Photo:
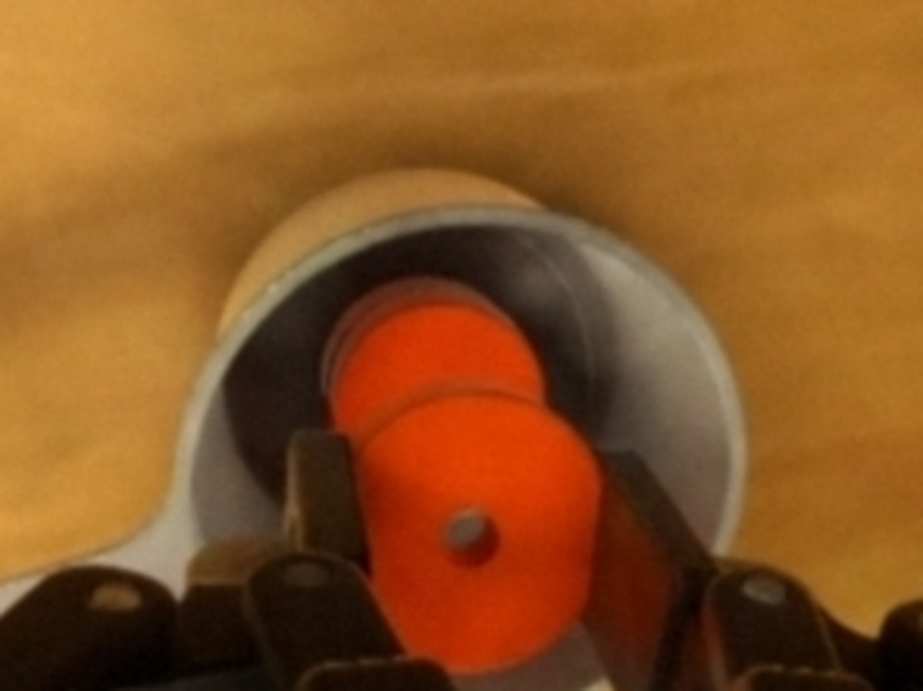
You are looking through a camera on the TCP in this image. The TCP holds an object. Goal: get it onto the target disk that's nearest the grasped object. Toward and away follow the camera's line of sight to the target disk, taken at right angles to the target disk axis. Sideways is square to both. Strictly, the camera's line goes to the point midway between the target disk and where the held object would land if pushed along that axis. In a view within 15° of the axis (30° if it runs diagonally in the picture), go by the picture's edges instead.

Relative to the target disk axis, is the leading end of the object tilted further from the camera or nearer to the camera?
further

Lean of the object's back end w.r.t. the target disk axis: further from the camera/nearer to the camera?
nearer

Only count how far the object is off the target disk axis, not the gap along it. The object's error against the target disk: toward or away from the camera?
Toward

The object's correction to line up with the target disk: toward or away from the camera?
Away

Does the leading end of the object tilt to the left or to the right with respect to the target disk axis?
left

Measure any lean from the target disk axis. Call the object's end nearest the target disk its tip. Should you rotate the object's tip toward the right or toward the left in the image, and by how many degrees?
Toward the right, 4.9°
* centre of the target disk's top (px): (441, 407)
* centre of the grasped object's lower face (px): (459, 516)
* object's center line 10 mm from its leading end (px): (474, 537)
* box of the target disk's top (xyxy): [335, 305, 544, 503]
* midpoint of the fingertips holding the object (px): (460, 505)
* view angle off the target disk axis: 22.8 deg
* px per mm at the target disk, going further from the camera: 5.4
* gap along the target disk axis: 53 mm
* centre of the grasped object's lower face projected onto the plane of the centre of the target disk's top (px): (409, 379)
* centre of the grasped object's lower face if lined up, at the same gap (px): (498, 550)
